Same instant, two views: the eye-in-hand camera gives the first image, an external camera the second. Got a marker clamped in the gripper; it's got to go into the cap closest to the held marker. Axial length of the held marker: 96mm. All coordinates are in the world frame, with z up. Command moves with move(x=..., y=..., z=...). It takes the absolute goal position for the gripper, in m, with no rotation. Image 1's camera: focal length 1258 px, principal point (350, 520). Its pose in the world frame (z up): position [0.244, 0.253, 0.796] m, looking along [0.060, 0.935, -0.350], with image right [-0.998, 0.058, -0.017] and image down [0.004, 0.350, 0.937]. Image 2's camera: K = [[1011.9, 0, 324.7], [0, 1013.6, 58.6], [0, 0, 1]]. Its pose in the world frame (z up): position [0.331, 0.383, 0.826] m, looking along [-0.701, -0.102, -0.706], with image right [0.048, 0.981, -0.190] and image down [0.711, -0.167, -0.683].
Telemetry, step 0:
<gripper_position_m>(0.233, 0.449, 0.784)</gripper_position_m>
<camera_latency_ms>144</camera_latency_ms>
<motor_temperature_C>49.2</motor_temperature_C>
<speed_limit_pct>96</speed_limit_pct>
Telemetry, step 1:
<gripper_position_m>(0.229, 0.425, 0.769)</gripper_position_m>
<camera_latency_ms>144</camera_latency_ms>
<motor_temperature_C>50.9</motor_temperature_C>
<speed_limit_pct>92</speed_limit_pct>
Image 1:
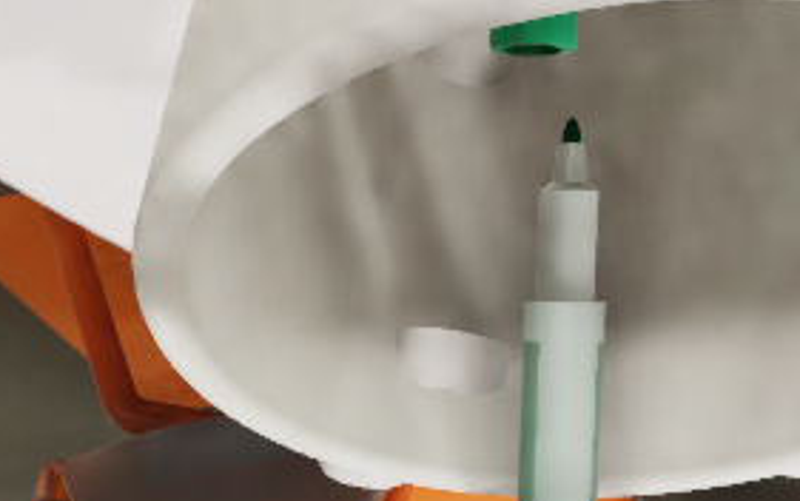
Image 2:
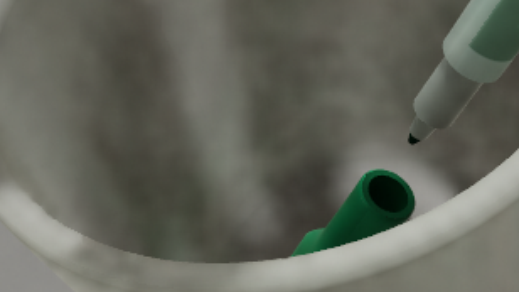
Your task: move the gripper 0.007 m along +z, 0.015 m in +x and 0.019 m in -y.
move(x=0.244, y=0.406, z=0.776)
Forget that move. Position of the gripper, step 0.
(0.233, 0.449, 0.784)
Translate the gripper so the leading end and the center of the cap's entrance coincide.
move(x=0.234, y=0.420, z=0.763)
